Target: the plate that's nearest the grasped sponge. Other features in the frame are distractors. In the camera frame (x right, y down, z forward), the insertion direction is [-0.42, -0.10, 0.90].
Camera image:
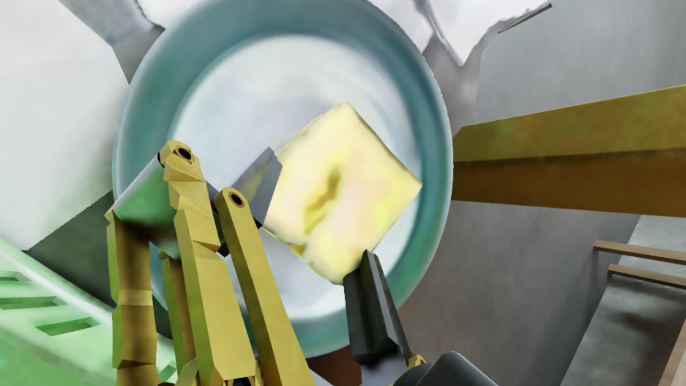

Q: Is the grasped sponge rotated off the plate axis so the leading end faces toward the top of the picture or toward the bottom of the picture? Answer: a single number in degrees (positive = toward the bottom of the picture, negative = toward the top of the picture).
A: 0
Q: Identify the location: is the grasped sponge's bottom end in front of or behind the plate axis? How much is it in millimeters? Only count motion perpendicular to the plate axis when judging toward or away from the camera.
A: 18.1 mm in front
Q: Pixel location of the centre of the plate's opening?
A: (334, 193)
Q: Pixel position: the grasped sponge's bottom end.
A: (326, 193)
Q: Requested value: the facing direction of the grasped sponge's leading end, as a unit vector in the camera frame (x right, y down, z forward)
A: [-0.38, -0.10, 0.92]
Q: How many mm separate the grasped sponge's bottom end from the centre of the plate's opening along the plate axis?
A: 23.4 mm
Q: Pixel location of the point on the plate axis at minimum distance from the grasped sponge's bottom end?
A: (351, 195)
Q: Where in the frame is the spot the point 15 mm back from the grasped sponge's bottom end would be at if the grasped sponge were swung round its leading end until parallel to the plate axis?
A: (338, 194)
